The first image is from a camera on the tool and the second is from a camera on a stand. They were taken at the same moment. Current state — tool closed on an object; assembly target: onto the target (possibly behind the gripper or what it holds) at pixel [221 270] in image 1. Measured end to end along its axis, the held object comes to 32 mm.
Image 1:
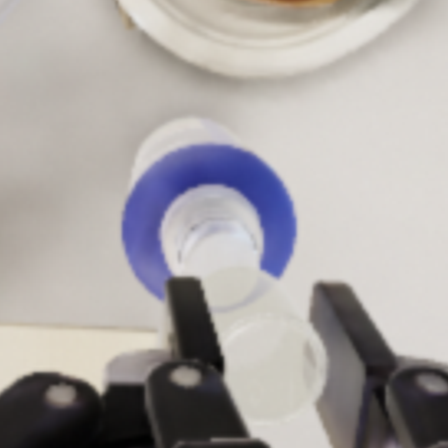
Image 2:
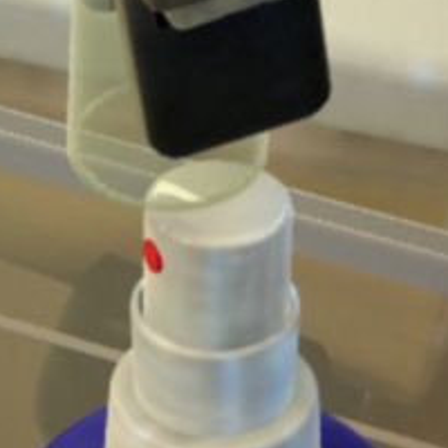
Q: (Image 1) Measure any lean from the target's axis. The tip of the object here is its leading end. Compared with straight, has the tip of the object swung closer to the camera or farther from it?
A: closer
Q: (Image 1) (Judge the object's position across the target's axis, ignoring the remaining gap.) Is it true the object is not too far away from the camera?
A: No
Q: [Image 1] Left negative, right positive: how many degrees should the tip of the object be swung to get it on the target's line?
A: 3.4°
